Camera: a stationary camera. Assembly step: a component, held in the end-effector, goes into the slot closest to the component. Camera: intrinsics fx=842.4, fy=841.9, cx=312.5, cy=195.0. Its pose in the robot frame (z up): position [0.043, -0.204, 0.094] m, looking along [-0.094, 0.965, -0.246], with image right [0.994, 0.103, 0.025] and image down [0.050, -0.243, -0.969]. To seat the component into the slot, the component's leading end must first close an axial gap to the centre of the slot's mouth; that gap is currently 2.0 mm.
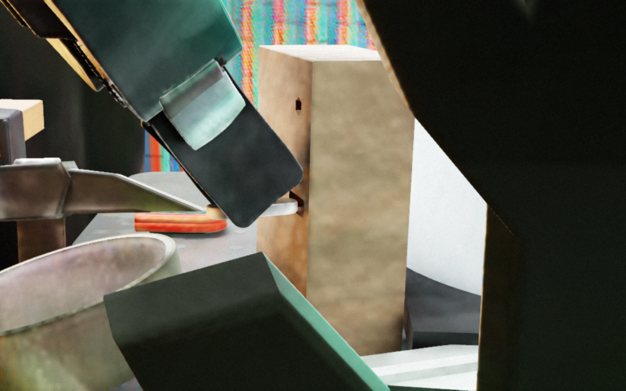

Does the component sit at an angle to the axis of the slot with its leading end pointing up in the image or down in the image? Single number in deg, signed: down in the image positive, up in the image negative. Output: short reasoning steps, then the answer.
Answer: Leading end at (295,204)
20 mm back along its center line: (222,211)
If it were straight, that would be at (222,210)
The difference has a component of 0.9 px down in the image
At about 3.88 px/mm, that's 0.9 / 3.88 = 0.2 mm
Its rear end leans asin(0.2 / 20) = 1° that way, so its leading end points up in the image
Final answer: -1
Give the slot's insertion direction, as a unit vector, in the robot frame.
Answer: [0.90, 0.44, 0.00]
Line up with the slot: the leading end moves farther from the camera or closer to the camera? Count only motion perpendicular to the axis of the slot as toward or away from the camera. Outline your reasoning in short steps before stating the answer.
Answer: Leading end at (295,204), slot at (296,203)
Gap along the axis ≈ 2.0 mm
Pushed straight in, it lands at (302,204)
Its miss has a component of 6.3 px closer to the camera
Scale that way ≈ 1.22 px/mm
Offset = 6.3 / 1.22 = 5.2 mm
Final answer: Farther
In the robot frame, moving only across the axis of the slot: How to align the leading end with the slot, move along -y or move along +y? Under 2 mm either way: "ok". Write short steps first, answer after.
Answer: Move down in the image ≈ -0.3 mm, along [0.12, -0.24, -0.96]
Move farther from the camera ≈ 5.2 mm, along [-0.43, 0.86, -0.27]
y: -0.3 × -0.24 + 5.2 × 0.86 = 4.5 mm
Final answer: +y
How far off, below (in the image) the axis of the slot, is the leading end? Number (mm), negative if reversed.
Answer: 0.3
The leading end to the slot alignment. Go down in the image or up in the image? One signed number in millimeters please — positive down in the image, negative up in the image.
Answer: -0.3
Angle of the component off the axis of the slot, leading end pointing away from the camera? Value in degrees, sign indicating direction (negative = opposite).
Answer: 0
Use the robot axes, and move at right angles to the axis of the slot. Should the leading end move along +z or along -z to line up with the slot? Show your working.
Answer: Move down in the image ≈ -0.3 mm, along [0.12, -0.24, -0.96]
Move farther from the camera ≈ 5.2 mm, along [-0.43, 0.86, -0.27]
z: -0.3 × -0.96 + 5.2 × -0.27 = -1.1 mm
Final answer: -z
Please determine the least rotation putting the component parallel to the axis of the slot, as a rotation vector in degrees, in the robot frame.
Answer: [0, 1, 0]
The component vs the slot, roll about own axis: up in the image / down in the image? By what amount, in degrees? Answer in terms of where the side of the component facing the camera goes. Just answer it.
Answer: Up, 7 degrees
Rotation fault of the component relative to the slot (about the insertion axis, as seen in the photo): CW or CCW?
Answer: CCW
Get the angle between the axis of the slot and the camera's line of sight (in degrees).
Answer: 71 degrees
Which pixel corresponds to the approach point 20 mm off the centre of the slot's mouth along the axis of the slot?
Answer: (224,208)
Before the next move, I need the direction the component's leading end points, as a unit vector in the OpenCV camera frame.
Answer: [0.94, -0.08, 0.34]
